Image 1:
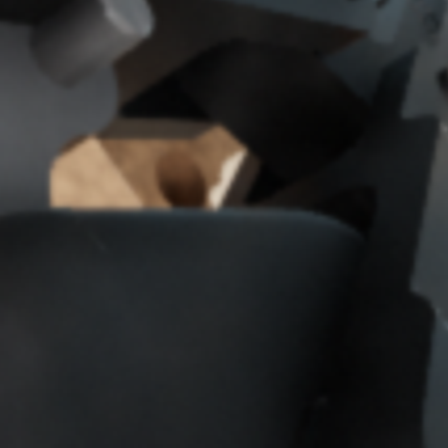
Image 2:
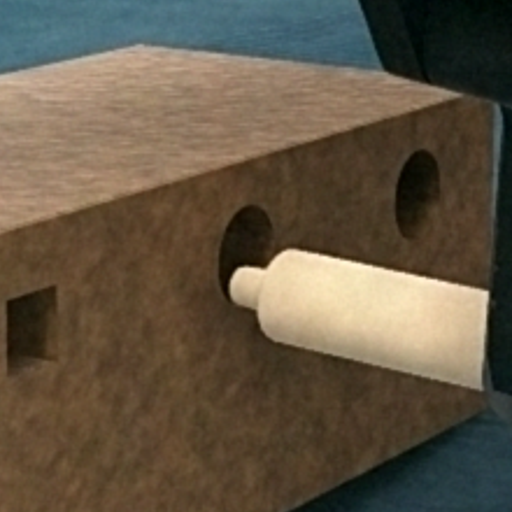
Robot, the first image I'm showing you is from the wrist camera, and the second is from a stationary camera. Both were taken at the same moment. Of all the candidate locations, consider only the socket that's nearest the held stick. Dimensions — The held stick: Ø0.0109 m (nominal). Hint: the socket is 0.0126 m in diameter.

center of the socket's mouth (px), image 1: (181, 182)
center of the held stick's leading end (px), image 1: (215, 200)
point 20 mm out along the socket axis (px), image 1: (259, 140)
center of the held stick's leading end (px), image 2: (237, 284)
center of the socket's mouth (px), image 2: (246, 256)
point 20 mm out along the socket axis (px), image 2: (388, 278)
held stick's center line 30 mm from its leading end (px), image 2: (455, 334)
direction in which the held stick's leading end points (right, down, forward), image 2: [-0.84, -0.16, 0.52]
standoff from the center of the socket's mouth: 2.7 mm
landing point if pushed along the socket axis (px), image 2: (217, 281)
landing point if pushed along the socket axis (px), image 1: (205, 205)

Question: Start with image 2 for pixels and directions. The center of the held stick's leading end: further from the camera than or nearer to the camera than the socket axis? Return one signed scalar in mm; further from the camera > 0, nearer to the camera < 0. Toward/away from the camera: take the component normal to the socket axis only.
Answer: -5.5

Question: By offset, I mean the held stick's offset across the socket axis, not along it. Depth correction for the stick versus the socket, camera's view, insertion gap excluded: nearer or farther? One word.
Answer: farther

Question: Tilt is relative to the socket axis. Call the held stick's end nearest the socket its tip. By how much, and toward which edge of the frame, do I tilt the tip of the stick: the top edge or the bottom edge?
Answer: 3° toward the bottom edge

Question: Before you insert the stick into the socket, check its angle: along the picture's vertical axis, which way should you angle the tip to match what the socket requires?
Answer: Down

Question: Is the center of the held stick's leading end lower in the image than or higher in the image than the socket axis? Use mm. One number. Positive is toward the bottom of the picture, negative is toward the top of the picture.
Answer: 3.5

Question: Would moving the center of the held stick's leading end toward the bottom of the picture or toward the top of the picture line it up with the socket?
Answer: up

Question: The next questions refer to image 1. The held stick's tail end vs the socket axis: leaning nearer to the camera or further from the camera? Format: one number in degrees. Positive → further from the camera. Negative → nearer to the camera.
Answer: 3

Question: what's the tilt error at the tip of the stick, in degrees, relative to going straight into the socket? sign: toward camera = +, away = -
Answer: +3°
